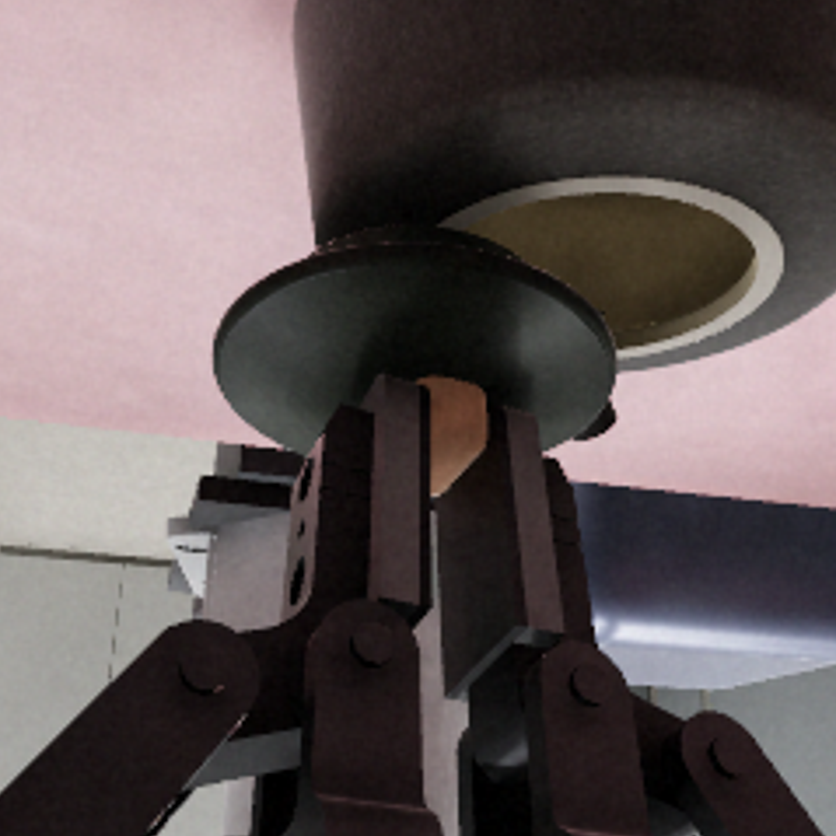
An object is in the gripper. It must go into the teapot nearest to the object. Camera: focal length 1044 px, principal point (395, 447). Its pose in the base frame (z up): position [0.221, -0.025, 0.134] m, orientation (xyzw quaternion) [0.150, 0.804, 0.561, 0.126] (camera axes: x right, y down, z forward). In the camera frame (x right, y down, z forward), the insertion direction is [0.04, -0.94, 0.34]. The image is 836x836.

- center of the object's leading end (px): (415, 314)
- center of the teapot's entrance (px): (588, 285)
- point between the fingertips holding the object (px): (432, 468)
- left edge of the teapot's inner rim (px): (426, 287)
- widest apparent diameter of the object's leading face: 271 px
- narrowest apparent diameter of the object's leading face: 162 px
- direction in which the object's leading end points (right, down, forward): [0.04, -0.88, 0.48]
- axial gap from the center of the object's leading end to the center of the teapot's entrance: 5.9 mm
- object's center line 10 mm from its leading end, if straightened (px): (413, 372)
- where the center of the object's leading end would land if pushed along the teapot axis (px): (416, 280)
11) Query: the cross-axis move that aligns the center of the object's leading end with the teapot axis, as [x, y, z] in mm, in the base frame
[-24.9, 10.2, 0.0]
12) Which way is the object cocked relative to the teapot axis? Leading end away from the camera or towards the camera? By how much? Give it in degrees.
away, 9°
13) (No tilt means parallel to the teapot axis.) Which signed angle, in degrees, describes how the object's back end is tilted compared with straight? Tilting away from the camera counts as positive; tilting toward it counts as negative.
-9°
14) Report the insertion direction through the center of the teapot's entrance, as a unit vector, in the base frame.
[0.00, 0.00, -1.00]
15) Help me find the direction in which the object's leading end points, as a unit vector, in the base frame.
[0.06, 0.14, -0.99]
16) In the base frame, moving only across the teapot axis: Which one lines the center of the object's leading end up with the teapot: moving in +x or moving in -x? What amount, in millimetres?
-x, 24.9 mm
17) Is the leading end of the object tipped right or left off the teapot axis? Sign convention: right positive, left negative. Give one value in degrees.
-1
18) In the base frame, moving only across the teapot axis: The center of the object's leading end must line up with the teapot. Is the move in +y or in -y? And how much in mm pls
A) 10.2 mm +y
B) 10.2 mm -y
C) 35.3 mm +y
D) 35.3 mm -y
A
